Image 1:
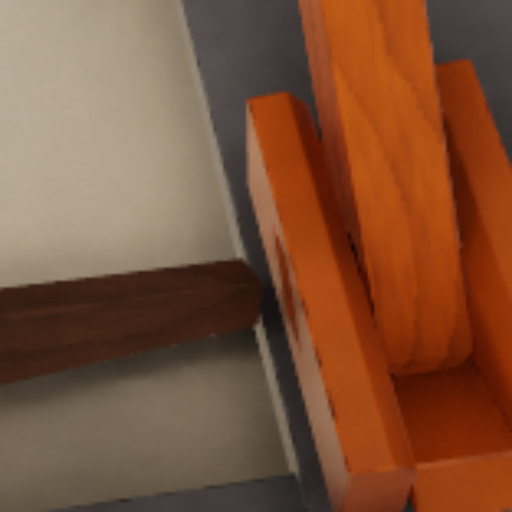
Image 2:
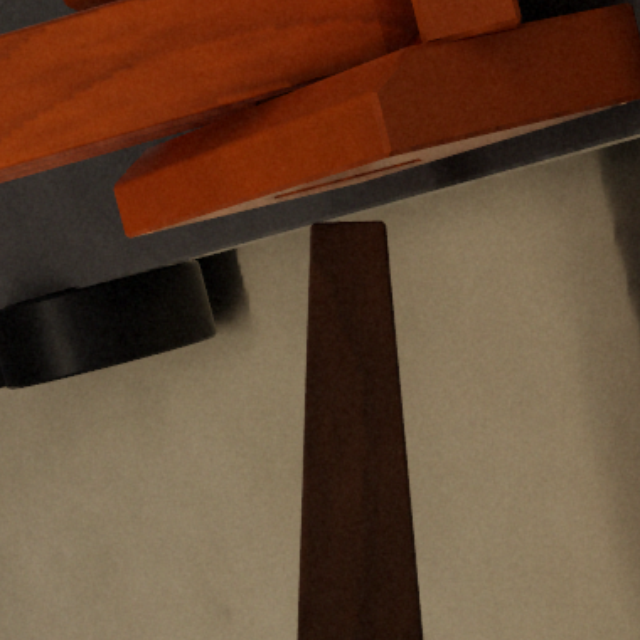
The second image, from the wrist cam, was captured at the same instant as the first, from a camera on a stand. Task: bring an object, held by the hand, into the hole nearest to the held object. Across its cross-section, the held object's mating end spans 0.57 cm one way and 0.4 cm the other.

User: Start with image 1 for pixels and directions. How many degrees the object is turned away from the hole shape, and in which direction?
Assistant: 7° clockwise

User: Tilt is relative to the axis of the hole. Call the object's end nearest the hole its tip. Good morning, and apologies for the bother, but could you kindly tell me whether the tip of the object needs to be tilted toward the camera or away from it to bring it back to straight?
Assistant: Toward
